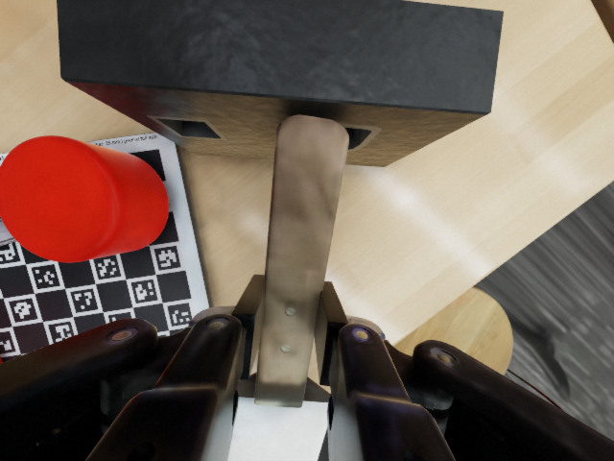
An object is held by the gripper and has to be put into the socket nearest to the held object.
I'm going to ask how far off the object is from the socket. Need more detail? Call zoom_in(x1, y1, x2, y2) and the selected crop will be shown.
zoom_in(130, 20, 500, 390)
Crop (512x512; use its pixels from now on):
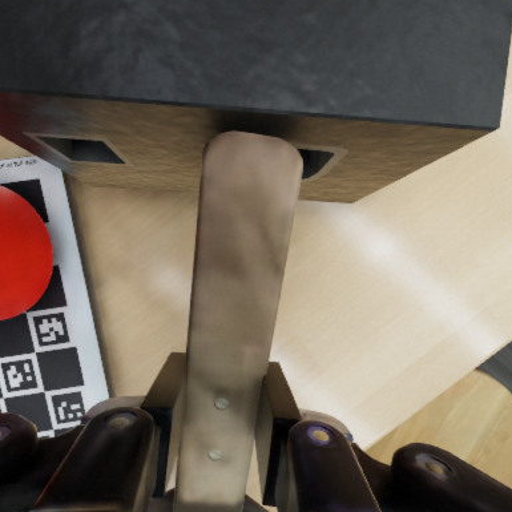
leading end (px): [253, 150]
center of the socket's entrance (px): [282, 165]
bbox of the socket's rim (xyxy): [242, 146, 331, 179]
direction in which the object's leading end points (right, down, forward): [0.12, -0.99, -0.10]
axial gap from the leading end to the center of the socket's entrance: 1 mm
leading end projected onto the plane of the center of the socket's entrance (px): [253, 145]
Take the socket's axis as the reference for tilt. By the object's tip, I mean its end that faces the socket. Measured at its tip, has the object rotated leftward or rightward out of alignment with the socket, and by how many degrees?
Rightward, 4°
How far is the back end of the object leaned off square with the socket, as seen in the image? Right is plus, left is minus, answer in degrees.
-4°
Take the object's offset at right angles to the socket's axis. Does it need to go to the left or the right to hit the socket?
right
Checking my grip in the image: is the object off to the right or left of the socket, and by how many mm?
Left, 9 mm
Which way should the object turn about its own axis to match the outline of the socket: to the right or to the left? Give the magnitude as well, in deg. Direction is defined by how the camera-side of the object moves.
0°
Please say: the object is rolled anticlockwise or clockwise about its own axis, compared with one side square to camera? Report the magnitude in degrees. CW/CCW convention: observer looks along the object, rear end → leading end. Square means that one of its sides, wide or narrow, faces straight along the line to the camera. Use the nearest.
clockwise, 2°
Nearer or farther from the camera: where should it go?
farther
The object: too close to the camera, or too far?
Too close
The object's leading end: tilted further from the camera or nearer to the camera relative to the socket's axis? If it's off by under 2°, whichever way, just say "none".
none
